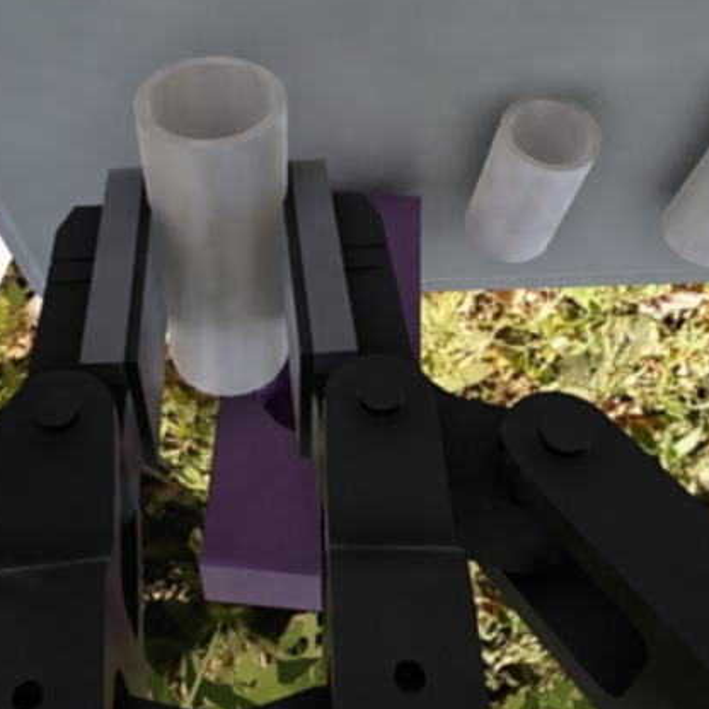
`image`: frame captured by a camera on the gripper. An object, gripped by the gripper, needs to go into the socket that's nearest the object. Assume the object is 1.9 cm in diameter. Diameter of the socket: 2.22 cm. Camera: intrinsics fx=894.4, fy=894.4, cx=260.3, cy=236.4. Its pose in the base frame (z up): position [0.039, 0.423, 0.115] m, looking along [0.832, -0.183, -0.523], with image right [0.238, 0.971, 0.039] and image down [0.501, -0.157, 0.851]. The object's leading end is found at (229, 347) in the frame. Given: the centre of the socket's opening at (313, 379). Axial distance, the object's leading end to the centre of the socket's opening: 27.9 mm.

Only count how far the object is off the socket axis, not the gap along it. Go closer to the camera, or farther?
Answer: Farther.

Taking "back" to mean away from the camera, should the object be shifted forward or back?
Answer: back

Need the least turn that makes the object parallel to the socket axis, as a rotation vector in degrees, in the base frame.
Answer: [3, 13, -2]

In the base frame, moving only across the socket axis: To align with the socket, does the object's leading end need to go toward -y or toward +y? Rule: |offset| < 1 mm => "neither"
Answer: +y

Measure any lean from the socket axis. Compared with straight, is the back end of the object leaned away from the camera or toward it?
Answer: Away from the camera

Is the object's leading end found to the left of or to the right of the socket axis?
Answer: Left

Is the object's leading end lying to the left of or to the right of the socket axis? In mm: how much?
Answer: 15 mm left

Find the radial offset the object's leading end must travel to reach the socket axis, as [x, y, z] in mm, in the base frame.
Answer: [4.1, 15.4, -5.4]

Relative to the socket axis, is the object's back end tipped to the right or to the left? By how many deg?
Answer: 3.4° left

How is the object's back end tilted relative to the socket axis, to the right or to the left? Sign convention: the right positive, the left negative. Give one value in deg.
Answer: -3.4

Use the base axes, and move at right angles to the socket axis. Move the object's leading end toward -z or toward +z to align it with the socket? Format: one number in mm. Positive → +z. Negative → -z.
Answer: -5

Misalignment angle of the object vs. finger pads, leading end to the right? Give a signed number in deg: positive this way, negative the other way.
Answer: 0.0

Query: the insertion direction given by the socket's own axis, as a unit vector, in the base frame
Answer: [0.97, -0.25, 0.00]
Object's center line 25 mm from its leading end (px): (221, 240)
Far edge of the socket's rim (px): (315, 328)
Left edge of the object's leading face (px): (172, 345)
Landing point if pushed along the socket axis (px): (231, 408)
